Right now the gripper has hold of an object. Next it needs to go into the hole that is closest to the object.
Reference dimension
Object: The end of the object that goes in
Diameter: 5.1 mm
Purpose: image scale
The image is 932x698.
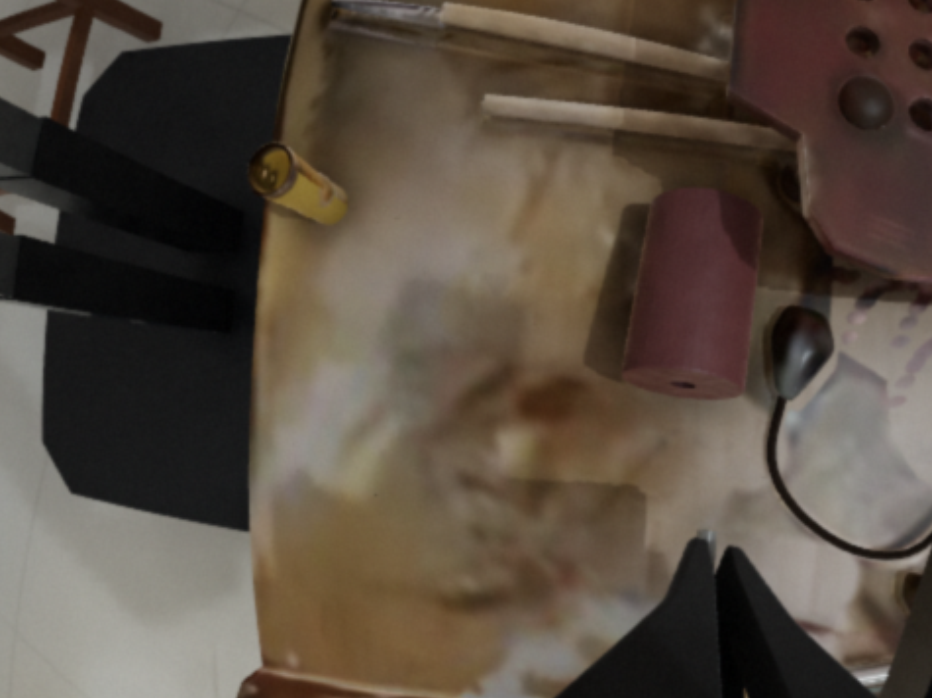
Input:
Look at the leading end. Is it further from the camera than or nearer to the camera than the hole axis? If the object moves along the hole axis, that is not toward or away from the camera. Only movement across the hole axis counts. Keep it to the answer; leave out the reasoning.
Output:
nearer

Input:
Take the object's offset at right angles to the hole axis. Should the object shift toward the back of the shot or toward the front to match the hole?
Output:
Toward the back

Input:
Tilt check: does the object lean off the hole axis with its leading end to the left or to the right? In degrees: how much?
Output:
left, 2°
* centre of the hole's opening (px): (682, 384)
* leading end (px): (707, 530)

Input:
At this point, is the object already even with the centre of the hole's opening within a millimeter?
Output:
no
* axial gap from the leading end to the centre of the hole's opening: 31.9 mm
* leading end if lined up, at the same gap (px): (663, 525)
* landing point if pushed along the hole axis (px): (725, 382)
